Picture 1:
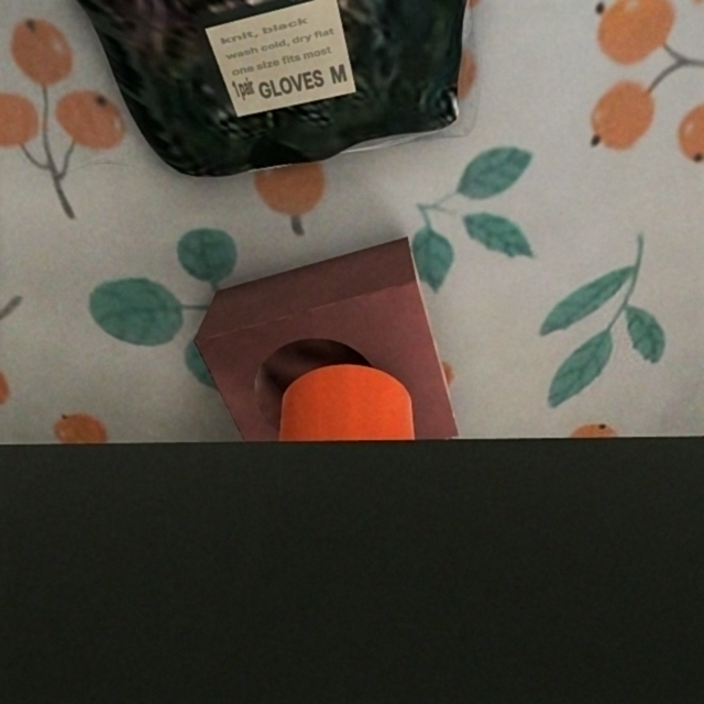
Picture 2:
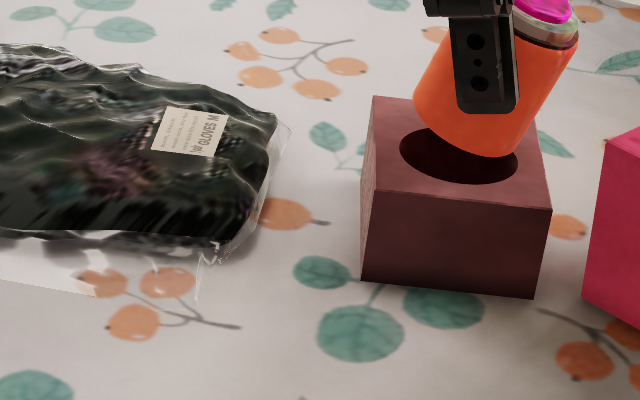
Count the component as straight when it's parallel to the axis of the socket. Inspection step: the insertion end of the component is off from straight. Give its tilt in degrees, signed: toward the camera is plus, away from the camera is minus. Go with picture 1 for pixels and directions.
18°
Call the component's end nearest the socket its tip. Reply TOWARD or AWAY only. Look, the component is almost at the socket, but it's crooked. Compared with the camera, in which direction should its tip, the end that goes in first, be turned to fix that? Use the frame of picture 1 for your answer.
AWAY
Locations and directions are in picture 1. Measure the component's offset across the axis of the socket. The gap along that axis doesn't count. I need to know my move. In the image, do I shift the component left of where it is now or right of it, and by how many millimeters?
Left of it, 10 mm
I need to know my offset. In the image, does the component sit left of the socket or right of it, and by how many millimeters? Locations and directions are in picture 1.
Right of it, 10 mm
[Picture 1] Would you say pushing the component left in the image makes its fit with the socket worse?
No
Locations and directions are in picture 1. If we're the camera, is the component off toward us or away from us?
toward us
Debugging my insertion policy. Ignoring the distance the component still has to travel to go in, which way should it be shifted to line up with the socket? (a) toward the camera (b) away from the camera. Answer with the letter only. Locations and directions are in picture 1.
b
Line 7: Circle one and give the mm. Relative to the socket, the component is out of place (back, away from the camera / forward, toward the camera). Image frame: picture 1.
Forward, toward the camera, 3 mm
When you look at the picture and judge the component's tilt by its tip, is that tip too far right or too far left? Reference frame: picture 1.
The tip is too far left.
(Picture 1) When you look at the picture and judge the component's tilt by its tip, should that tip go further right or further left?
The tip should go further right.
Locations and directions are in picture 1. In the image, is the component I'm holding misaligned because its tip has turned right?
No
